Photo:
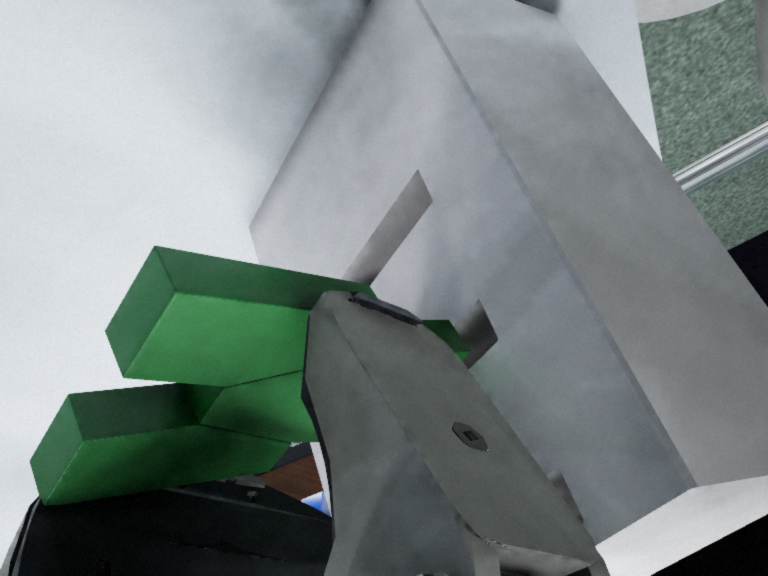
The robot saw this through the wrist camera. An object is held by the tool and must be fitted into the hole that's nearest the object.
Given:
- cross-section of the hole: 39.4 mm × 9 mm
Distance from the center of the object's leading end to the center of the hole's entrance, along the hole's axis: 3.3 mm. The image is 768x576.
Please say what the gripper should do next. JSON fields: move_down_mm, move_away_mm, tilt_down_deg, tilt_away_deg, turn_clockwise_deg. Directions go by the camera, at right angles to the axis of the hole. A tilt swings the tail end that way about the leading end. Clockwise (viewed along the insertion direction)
{"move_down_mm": -0.5, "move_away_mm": 0.4, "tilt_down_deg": 0, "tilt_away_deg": 13, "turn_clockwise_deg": 8}
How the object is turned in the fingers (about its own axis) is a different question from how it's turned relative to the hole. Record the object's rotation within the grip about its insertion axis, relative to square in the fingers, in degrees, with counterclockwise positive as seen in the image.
+9°
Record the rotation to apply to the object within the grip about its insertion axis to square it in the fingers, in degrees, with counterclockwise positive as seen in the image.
-9°
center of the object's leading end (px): (419,381)
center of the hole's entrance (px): (431,378)
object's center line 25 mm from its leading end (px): (321,382)
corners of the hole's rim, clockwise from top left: (479,298), (498,339), (390,448), (377,409)
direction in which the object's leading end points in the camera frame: [0.68, 0.08, 0.73]
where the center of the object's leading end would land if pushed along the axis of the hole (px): (433,380)
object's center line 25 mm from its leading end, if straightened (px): (301,383)
